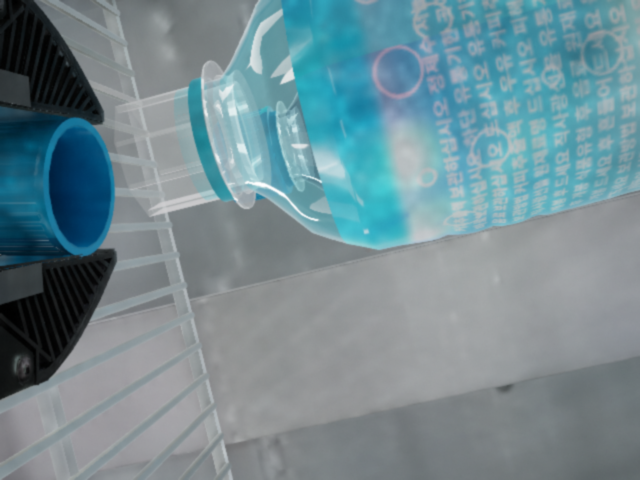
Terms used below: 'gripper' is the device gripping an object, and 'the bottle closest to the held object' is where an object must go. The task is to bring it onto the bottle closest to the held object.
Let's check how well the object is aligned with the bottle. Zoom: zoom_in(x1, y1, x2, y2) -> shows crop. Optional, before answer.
zoom_in(0, 70, 250, 320)
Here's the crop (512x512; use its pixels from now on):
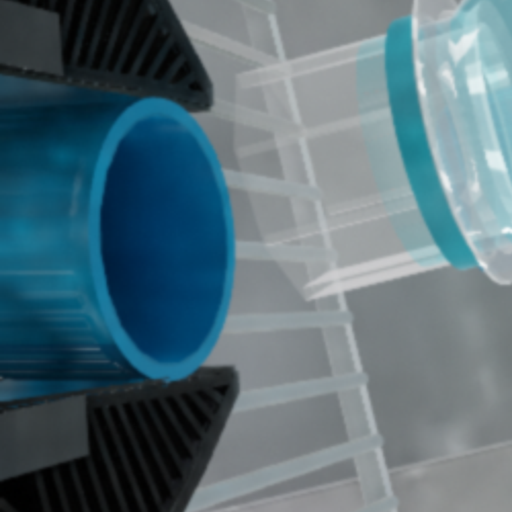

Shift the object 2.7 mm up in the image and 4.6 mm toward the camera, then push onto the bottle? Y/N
No. Swing the object's back end 11° down in the image and 6° toward the camera, pivoting on its leading end. Then make that move, and slide it straight on.

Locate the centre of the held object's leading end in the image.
x=169, y=240

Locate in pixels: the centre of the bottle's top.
x=285, y=184

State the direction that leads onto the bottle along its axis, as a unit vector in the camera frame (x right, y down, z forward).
[0.96, -0.23, -0.12]

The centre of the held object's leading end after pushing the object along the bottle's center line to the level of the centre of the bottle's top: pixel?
x=305, y=205

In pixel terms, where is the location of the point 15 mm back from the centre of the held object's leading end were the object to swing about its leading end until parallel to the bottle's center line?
x=45, y=272
